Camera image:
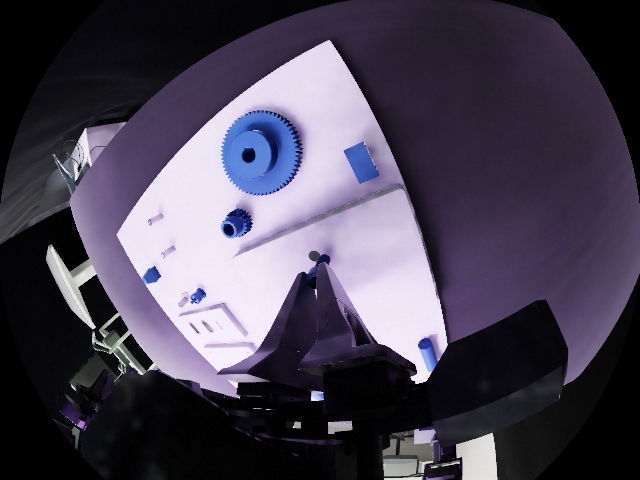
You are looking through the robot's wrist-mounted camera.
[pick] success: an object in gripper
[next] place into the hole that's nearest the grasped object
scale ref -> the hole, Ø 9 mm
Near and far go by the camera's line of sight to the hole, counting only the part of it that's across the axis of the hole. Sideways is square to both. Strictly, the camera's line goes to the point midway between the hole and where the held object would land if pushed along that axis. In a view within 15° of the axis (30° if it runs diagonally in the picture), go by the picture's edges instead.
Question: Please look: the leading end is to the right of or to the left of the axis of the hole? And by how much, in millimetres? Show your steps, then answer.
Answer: Leading end at (324, 259), hole at (314, 256)
Gap along the axis ≈ 2.0 mm
Pushed straight in, it lands at (325, 257)
Its miss has a component of 10.6 px to the right
Scale that way ≈ 1.38 px/mm
Offset = 10.6 / 1.38 = 7.7 mm
Answer: Right, 7.7 mm
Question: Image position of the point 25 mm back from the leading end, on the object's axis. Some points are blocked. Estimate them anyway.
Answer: (316, 278)
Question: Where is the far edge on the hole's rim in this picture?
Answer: (312, 260)
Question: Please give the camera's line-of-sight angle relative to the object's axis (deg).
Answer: 31°
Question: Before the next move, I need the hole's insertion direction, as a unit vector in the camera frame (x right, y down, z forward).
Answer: [0.23, -0.42, 0.88]
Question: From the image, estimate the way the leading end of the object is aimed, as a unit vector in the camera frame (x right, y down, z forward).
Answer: [0.23, -0.41, 0.89]
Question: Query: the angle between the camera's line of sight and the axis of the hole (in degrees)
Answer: 33°
